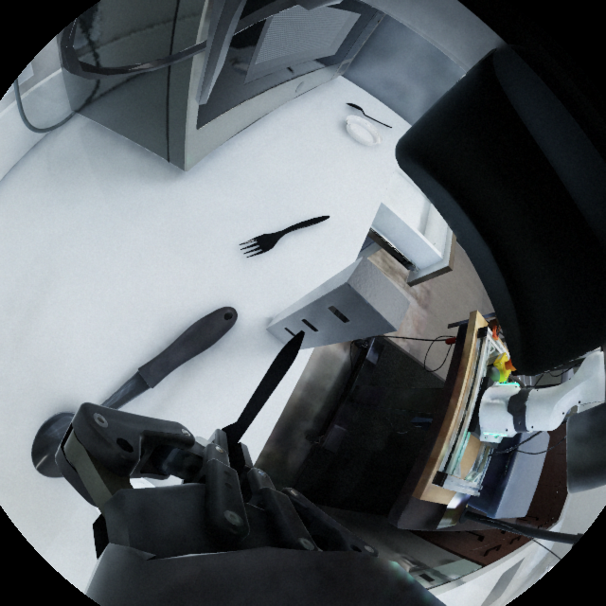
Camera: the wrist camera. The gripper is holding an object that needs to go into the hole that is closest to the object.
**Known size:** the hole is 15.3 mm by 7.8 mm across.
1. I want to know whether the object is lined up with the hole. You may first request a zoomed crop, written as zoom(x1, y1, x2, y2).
zoom(240, 300, 340, 400)
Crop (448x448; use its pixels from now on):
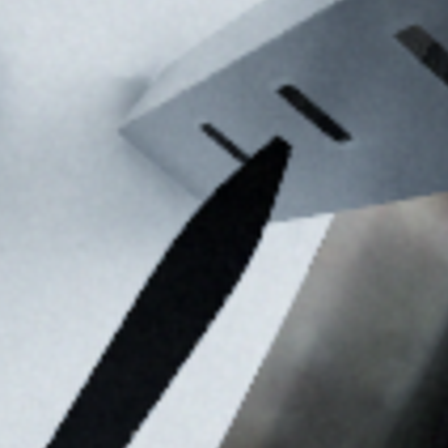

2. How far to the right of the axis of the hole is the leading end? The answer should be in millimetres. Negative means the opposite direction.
-1.7

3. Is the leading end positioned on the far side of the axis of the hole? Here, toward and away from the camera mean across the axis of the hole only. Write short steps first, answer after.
Leading end at [283, 142], hole at [314, 114]
Gap along the axis ≈ 5.1 mm
Pushed straight in, it lands at [298, 120]
Its miss has a component of 14.2 px to the far side
Scale that way ≈ 1.99 px/mm
Offset = 14.2 / 1.99 = 7.1 mm
=> yes

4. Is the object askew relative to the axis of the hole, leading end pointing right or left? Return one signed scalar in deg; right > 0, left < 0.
-3

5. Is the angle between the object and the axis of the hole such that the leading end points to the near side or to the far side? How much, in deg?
far side, 12 deg

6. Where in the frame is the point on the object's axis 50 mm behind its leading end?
[141, 367]

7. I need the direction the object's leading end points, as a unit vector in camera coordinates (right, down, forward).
[0.46, -0.66, 0.59]
